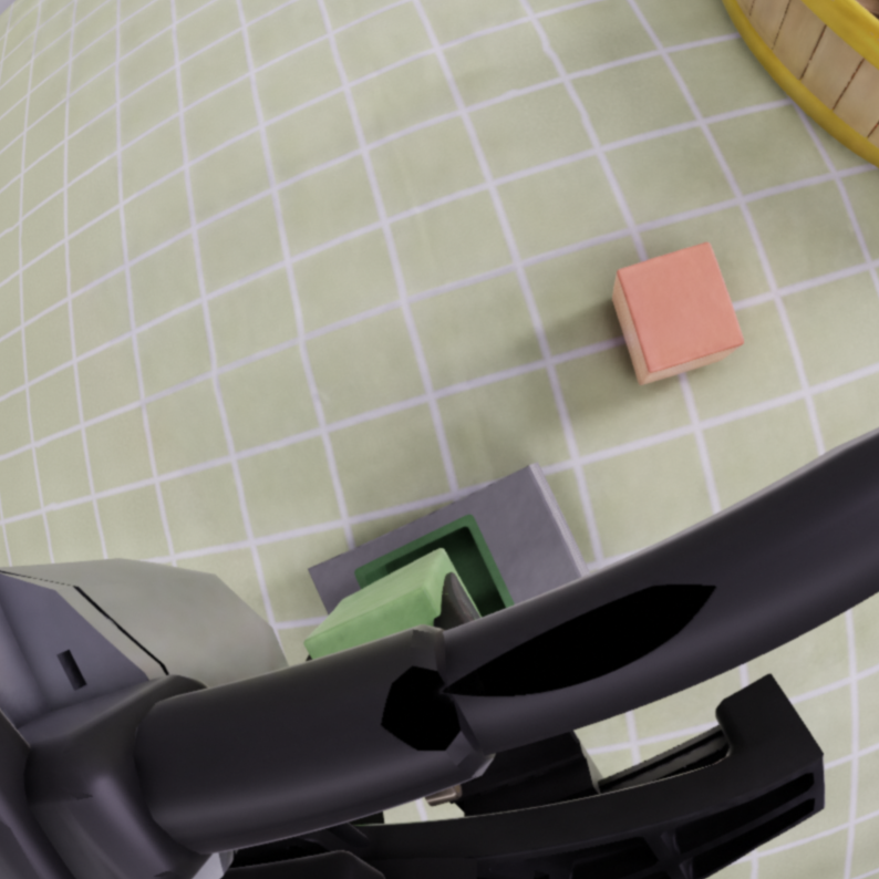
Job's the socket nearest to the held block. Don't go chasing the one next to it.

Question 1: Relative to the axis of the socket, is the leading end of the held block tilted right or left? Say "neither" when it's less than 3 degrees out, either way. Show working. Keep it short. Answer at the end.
Leading end at [418, 623]
10 mm back along its center line: [411, 636]
If it were straight, that would be at [407, 633]
The difference has a component of 3.6 px right
At about 3.49 px/mm, that's 3.6 / 3.49 = 1.0 mm
Its rear end leans asin(1.0 / 10) = 6° that way, so its leading end points left
Answer: left

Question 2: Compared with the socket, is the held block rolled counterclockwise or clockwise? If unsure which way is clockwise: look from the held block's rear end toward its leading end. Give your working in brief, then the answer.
Across its leading end, its midline runs from [389, 573] to [445, 672]
Matched to the socket, that would run from [391, 572] to [443, 672]
So it's rolled about 2° counterclockwise
Answer: counterclockwise

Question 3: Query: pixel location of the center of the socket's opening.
[437, 604]

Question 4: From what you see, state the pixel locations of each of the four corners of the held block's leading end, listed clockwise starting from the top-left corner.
[338, 597], [442, 546], [499, 648], [394, 693]

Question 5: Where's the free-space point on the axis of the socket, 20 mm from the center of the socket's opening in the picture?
[421, 621]

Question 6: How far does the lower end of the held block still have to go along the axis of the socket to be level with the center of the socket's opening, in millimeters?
21.8 mm

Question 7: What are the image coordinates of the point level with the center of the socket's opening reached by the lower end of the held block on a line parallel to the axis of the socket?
[436, 605]
